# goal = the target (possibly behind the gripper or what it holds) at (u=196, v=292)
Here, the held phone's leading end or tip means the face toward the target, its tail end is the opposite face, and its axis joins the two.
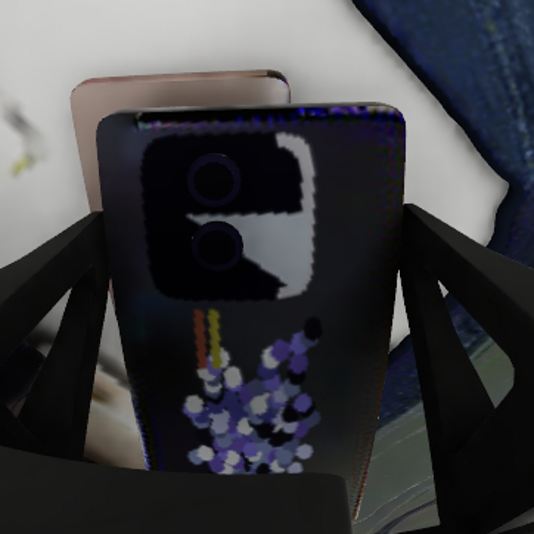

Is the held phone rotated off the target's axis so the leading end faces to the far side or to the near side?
far side
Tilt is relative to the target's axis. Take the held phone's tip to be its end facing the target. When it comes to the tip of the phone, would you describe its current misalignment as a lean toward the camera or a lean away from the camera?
Away
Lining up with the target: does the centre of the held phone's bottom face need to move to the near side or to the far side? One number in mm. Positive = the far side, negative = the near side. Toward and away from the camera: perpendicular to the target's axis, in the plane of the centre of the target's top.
2.7
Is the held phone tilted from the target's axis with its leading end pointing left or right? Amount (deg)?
right, 1.1°
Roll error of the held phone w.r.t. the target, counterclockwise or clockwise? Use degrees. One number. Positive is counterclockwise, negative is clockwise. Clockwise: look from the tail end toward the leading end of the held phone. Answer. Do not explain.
-0.4
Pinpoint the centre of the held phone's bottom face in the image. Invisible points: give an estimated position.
(256, 371)
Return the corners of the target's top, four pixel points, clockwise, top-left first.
(64, 86), (291, 75), (285, 412), (142, 410)
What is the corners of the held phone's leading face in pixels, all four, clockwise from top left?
(103, 109), (397, 100), (353, 509), (163, 512)
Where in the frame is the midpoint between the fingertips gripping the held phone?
(253, 228)
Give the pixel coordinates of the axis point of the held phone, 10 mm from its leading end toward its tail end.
(256, 391)
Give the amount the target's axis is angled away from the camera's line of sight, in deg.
41.6°
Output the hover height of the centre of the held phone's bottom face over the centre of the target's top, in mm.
38.5 mm
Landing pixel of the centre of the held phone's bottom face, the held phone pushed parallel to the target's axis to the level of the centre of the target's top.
(255, 291)
